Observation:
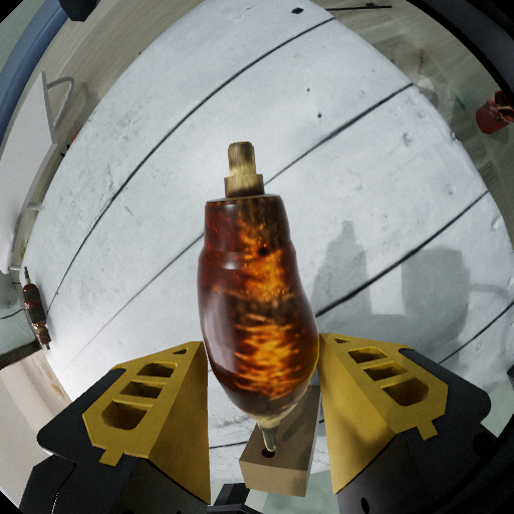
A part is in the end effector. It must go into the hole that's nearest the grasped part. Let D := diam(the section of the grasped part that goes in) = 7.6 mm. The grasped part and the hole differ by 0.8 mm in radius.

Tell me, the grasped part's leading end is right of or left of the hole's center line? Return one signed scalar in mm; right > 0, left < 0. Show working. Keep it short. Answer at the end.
Leading end at [271, 448], hole at [269, 452]
Gap along the axis ≈ 4.6 mm
Pushed straight in, it lands at [272, 452]
Its miss has a component of 3.2 px right
Scale that way ≈ 1.68 px/mm
Offset = 3.2 / 1.68 = 1.9 mm
Final answer: 1.9
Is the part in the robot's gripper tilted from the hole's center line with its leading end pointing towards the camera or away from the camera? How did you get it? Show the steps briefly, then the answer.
Leading end at [271, 448]
50 mm back along its center line: [265, 400]
If it were straight, that would be at [265, 388]
The difference has a component of 11.5 px towards the camera
At about 1.33 px/mm, that's 11.5 / 1.33 = 8.6 mm
Its tail end leans asin(8.6 / 50) = 10° that way, so its leading end points away from the camera
Final answer: away
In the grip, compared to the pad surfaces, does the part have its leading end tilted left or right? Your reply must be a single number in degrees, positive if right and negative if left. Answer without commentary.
3
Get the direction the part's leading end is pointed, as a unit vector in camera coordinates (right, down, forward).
[0.10, 0.95, 0.30]
